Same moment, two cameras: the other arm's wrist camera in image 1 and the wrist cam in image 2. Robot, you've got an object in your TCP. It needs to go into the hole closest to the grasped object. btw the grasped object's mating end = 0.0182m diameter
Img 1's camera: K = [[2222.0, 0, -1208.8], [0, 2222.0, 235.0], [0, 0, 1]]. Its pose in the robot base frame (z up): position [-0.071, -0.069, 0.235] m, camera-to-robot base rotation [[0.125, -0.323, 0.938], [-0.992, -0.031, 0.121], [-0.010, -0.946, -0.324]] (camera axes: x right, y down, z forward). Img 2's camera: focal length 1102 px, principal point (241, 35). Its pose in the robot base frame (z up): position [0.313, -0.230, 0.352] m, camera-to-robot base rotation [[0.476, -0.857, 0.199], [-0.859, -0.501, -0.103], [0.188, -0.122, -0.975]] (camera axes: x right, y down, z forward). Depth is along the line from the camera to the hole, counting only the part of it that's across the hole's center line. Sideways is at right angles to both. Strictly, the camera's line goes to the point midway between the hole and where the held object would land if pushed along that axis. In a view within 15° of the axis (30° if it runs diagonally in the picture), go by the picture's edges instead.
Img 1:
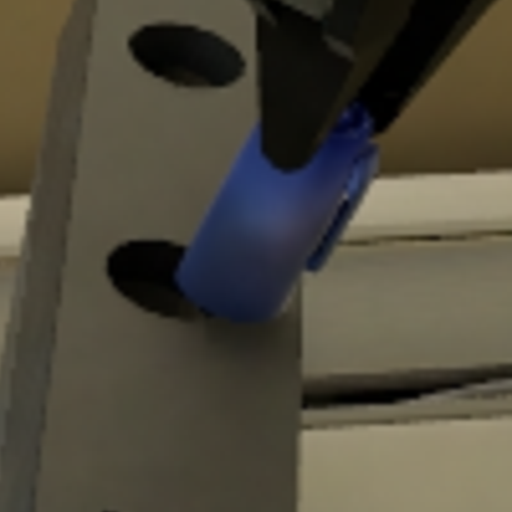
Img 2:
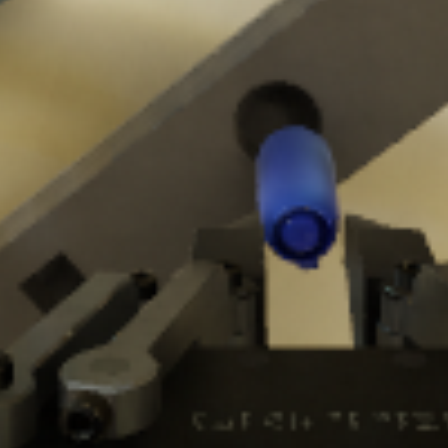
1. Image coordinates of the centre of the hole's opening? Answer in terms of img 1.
(169, 279)
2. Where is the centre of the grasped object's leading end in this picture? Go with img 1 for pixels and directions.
(229, 290)
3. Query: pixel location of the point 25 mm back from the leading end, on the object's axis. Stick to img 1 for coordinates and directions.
(284, 190)
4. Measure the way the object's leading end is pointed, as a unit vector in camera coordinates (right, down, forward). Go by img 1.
[0.05, 0.73, 0.68]
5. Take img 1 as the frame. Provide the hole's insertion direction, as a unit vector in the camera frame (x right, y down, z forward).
[0.06, 0.72, 0.69]
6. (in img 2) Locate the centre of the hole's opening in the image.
(277, 124)
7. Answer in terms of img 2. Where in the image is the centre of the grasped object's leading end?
(294, 161)
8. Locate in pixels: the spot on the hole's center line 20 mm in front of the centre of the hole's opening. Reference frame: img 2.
(277, 153)
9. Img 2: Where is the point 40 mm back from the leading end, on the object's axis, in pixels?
(301, 228)
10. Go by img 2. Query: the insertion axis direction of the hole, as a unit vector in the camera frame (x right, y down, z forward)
[0.03, -0.25, 0.97]
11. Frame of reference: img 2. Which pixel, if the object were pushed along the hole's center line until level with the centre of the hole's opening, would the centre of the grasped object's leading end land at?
(294, 157)
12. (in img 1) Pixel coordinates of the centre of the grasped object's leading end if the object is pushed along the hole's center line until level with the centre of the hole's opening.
(224, 299)
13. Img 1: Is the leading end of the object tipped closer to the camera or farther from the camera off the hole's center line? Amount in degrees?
closer, 1 deg
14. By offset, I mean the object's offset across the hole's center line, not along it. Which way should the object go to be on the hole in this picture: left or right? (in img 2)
left
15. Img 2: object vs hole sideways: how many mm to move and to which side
4 mm, left
